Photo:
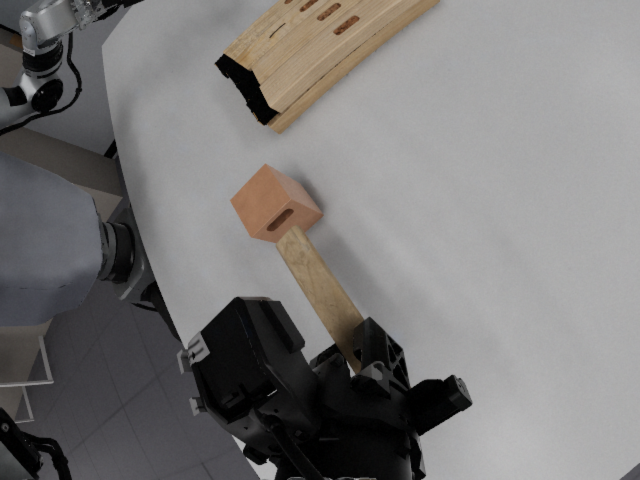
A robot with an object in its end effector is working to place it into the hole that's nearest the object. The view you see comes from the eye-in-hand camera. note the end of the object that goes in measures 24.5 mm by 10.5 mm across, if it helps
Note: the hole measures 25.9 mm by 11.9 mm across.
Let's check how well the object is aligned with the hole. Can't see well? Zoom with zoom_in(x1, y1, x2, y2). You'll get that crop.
zoom_in(170, 150, 370, 350)
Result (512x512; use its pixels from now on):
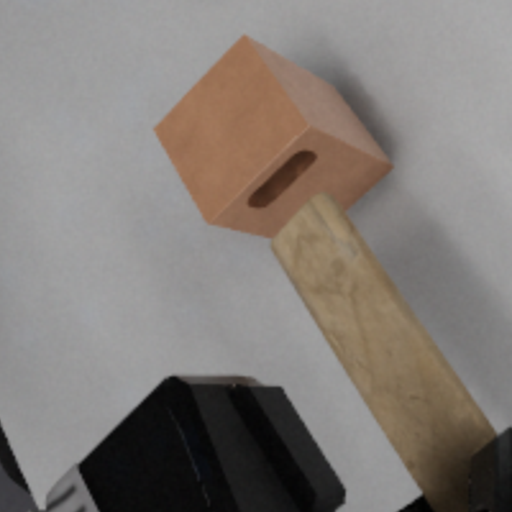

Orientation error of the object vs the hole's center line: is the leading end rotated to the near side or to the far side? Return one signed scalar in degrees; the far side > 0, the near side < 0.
5

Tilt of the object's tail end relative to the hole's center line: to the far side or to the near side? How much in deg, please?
Near side, 5°

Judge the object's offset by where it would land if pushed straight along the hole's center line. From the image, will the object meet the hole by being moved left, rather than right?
No

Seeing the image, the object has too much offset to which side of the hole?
The left

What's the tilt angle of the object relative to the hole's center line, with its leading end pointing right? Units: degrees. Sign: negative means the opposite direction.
1

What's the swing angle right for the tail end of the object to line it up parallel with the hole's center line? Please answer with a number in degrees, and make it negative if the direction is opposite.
1

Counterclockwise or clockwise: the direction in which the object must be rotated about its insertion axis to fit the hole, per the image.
clockwise

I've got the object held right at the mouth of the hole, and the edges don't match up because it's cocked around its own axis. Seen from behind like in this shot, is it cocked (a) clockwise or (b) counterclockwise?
b

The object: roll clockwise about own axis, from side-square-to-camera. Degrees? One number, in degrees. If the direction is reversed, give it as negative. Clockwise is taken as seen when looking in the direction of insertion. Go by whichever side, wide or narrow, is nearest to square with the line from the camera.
-27

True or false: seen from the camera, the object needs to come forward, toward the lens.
False

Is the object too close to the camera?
Yes.

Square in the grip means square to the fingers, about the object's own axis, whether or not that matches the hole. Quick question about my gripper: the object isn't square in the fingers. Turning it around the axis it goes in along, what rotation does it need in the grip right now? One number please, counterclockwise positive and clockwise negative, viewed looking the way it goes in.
-6°
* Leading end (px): (300, 220)
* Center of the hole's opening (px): (281, 179)
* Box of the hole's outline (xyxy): [247, 150, 316, 208]
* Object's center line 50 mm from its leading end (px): (390, 359)
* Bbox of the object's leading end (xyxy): [268, 190, 333, 249]
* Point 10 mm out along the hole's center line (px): (297, 204)
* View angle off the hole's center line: 61°
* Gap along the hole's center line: 18 mm
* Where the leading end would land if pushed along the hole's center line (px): (271, 176)
